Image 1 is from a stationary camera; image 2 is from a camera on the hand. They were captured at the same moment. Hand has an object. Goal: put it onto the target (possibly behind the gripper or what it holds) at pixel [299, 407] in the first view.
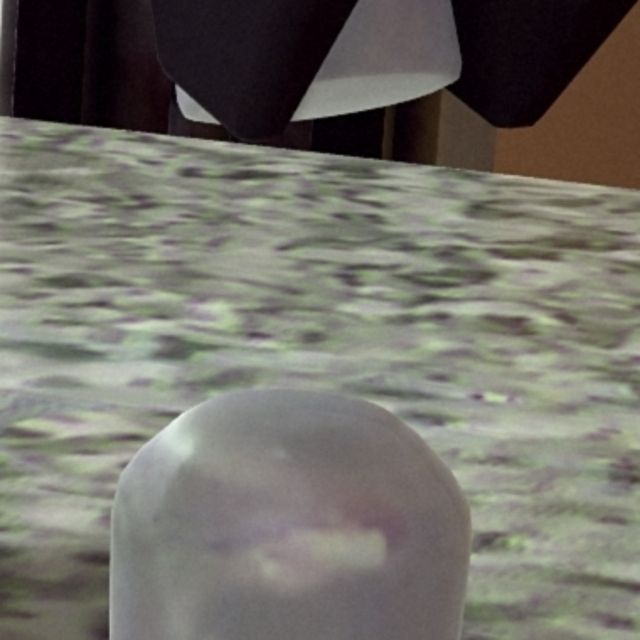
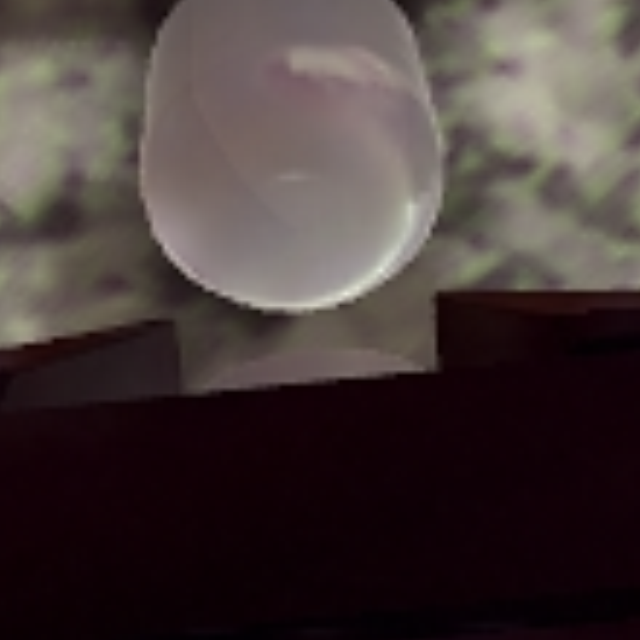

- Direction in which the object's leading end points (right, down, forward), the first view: [0.13, 0.99, -0.10]
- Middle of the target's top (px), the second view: (298, 233)
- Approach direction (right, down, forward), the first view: [-0.04, 0.97, 0.23]
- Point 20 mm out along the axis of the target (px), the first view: (316, 167)
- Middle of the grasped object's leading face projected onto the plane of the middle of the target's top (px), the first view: (299, 407)
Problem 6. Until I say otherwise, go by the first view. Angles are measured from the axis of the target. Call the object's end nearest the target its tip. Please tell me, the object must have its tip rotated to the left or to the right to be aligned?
To the left.
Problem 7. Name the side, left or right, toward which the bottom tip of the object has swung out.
right
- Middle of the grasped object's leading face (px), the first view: (321, 100)
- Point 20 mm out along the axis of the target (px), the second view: (310, 371)
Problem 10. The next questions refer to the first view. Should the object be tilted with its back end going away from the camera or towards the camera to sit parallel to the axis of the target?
Towards
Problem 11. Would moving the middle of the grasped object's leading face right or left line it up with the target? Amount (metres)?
0.0000 m
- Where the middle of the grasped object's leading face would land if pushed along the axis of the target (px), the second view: (299, 231)
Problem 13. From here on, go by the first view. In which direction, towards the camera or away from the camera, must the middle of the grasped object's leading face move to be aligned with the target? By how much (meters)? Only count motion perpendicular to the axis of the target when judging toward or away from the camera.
Away, 0.0002 m
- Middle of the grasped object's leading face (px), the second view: (314, 411)
